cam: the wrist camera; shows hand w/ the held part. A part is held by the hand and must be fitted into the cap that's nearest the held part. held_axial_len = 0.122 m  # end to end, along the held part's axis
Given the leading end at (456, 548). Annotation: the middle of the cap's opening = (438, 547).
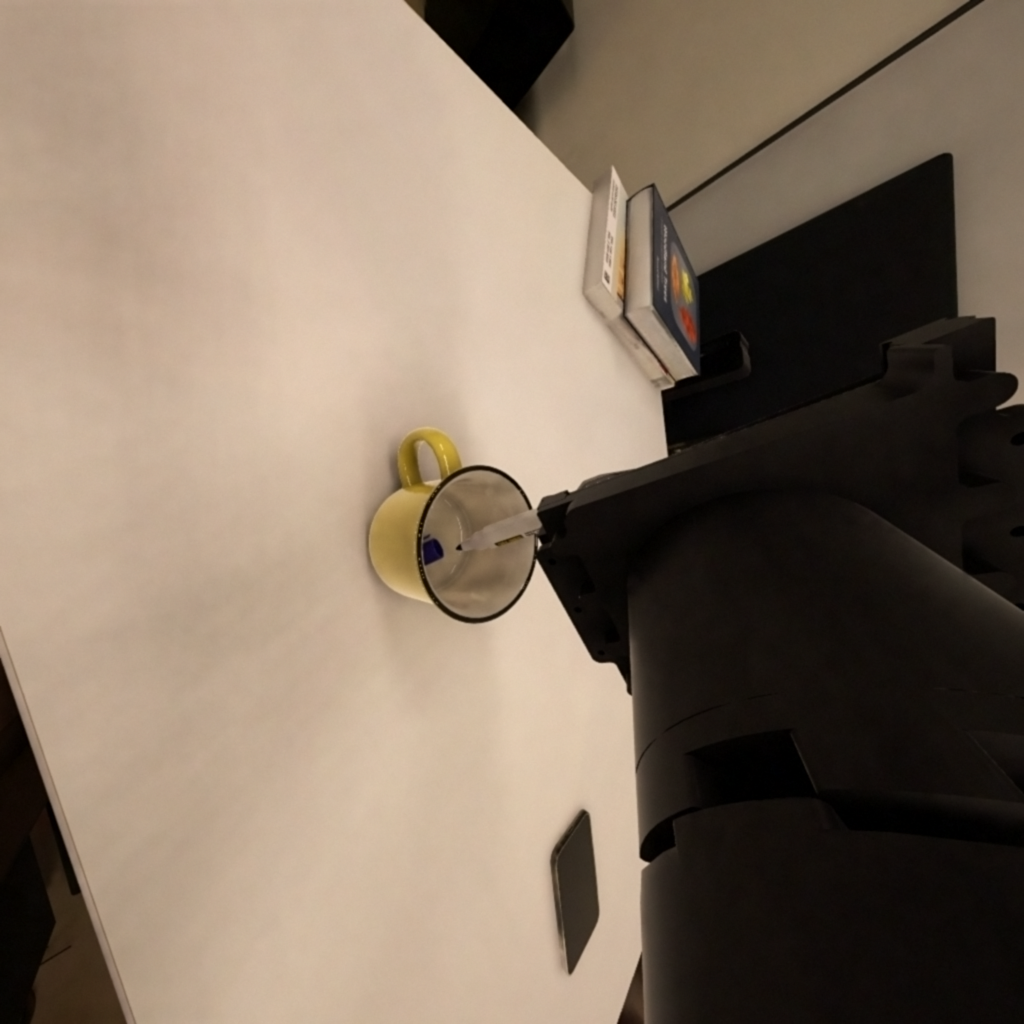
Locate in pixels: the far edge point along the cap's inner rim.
(441, 546)
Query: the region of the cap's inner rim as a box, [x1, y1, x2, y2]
[433, 539, 443, 556]
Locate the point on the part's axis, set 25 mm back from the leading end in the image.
(484, 538)
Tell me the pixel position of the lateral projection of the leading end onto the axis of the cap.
(452, 541)
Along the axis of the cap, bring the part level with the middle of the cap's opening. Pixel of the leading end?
(441, 555)
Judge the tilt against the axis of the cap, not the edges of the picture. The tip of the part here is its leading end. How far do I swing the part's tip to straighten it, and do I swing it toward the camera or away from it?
20°, toward the camera
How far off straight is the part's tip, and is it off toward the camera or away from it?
20°, away from the camera
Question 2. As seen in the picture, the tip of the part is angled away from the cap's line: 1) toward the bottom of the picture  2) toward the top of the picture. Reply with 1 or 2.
2
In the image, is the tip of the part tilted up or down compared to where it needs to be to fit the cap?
up
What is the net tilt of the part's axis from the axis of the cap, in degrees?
20°
